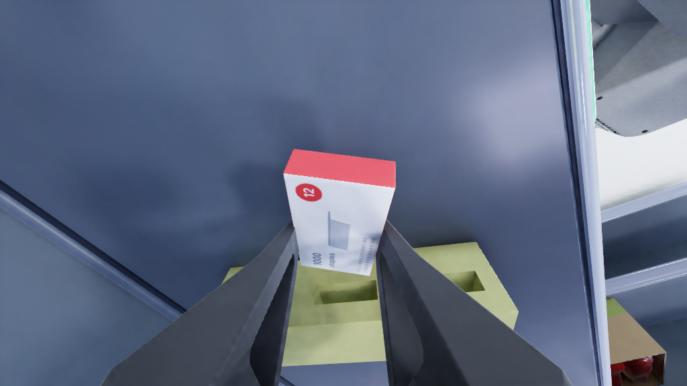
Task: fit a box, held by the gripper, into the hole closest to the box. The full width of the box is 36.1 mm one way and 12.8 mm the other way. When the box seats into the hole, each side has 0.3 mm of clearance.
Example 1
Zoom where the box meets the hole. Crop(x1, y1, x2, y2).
crop(170, 96, 460, 386)
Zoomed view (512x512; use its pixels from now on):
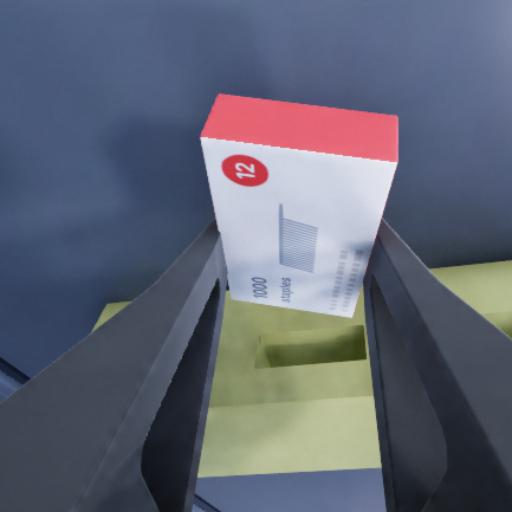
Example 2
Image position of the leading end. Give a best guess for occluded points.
[294, 289]
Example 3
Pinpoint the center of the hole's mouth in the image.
[310, 346]
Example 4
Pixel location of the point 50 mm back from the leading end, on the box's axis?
[299, 184]
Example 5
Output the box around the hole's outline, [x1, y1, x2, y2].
[254, 324, 366, 369]
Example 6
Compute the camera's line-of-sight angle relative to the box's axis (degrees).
26°
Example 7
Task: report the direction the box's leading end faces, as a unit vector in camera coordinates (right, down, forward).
[-0.04, 0.66, 0.75]
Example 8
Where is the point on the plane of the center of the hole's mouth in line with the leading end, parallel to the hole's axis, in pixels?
[310, 347]
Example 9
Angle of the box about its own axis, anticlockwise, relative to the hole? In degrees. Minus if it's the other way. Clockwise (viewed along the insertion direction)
-7
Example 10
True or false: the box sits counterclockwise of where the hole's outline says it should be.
False.
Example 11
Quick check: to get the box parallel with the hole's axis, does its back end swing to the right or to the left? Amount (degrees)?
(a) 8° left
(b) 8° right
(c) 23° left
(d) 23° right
a
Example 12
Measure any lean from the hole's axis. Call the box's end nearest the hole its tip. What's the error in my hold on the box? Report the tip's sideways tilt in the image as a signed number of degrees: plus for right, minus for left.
-8°
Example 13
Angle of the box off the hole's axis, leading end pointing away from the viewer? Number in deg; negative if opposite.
+20
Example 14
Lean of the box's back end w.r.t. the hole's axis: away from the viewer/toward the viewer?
toward
